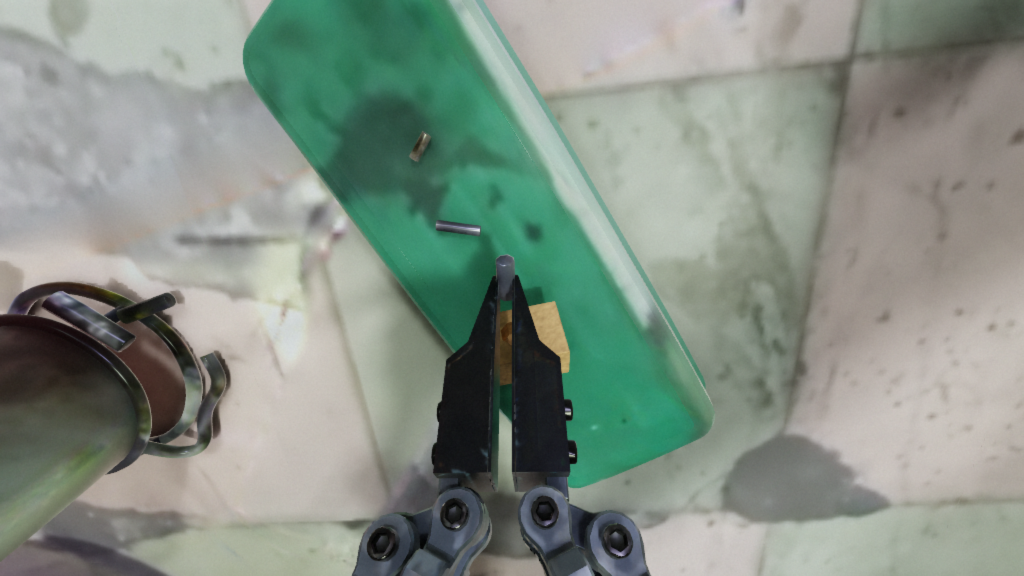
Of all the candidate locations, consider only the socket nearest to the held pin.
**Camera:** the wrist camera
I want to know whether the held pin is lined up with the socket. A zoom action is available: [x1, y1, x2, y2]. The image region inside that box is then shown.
[420, 230, 600, 410]
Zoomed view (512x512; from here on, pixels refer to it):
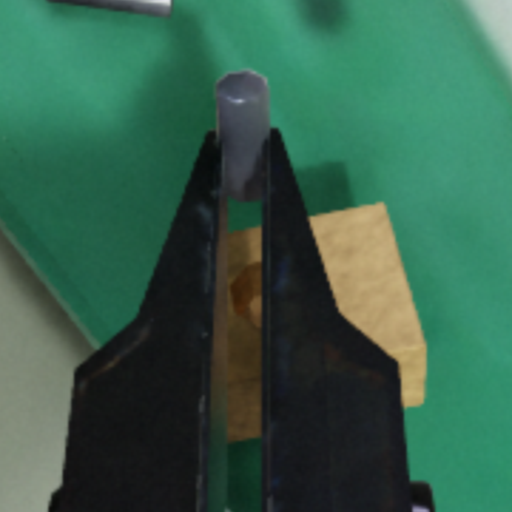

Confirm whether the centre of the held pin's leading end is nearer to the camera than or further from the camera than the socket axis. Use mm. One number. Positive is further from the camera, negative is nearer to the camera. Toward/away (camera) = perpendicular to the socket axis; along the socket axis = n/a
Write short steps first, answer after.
Leading end at [246, 185], socket at [270, 292]
Gap along the axis ≈ 28.8 mm
Pushed straight in, it lands at [269, 309]
Its miss has a component of 16.7 px nearer to the camera
Scale that way ≈ 6.36 px/mm
Offset = 16.7 / 6.36 = 2.6 mm
Answer: -2.6

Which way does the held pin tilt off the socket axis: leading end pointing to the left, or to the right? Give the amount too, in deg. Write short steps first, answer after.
Leading end at [246, 185]
10 mm back along its center line: [243, 123]
If it were straight, that would be at [236, 131]
The difference has a component of 8.3 px to the right
At about 9.27 px/mm, that's 8.3 / 9.27 = 0.9 mm
Its rear end leans asin(0.9 / 10) = 5° that way, so its leading end points to the left
Answer: left, 5°

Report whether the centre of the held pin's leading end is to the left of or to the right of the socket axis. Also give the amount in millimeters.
left, 0.5 mm

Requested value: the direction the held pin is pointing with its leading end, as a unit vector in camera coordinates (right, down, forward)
[0.02, 0.68, 0.73]
